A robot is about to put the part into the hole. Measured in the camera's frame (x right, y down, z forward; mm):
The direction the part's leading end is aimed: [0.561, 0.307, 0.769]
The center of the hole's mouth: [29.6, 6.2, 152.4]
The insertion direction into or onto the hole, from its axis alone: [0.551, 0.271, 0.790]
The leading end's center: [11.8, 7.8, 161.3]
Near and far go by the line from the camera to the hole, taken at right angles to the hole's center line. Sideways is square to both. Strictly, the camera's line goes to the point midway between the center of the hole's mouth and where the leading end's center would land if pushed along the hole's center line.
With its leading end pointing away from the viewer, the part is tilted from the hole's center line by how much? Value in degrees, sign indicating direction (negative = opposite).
-2
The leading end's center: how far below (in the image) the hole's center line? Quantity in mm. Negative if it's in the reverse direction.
+9.9
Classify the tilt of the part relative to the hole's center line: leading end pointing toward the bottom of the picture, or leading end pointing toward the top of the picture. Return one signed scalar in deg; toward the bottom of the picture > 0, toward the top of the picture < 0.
+2
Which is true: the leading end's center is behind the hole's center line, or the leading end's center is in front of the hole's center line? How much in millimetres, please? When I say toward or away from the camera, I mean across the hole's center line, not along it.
Behind, 17.2 mm
